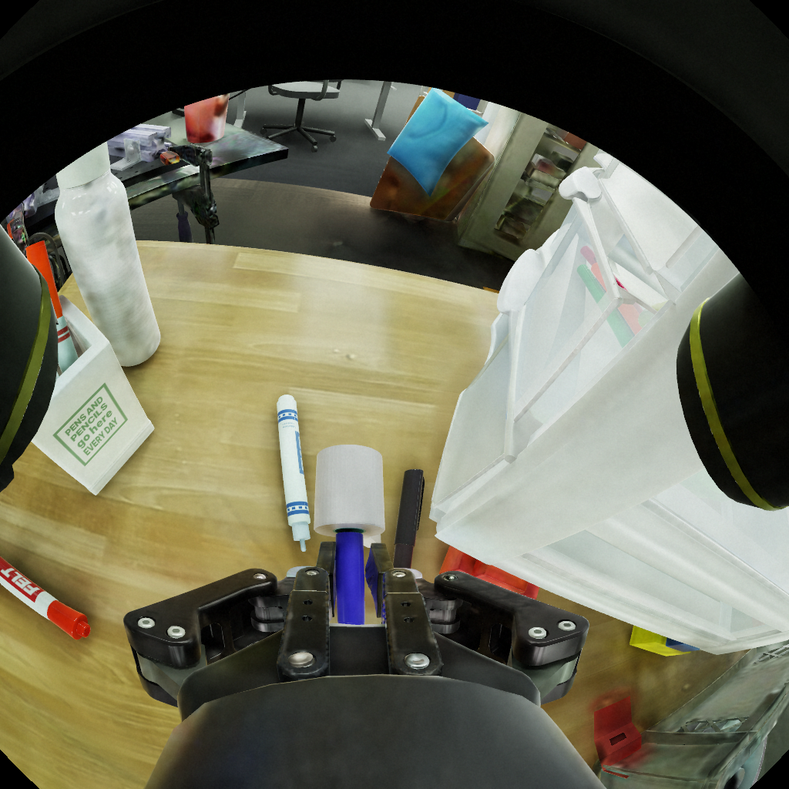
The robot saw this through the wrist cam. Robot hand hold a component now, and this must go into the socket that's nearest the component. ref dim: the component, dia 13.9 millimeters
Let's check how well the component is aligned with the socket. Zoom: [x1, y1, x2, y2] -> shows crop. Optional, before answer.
[290, 510, 450, 670]
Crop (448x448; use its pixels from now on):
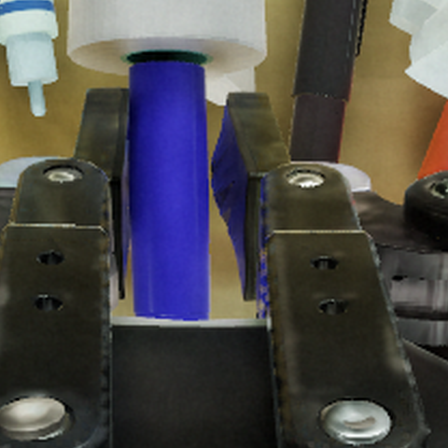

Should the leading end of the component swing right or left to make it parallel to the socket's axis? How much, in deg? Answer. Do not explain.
0°

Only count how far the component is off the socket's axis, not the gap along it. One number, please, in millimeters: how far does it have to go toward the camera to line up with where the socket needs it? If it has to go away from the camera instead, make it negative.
-3 mm

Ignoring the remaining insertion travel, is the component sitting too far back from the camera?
No.

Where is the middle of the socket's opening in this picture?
[166, 59]

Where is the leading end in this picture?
[166, 68]

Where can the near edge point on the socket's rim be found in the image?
[166, 50]

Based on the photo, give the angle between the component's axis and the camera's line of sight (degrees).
78°

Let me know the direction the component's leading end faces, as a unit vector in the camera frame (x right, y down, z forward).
[-0.05, -0.83, 0.55]

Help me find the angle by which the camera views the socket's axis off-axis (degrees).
78°

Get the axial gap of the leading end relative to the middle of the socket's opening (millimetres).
2 mm

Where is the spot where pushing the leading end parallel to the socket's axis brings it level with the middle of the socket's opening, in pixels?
[166, 55]

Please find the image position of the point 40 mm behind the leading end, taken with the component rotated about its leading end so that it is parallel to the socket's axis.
[170, 289]
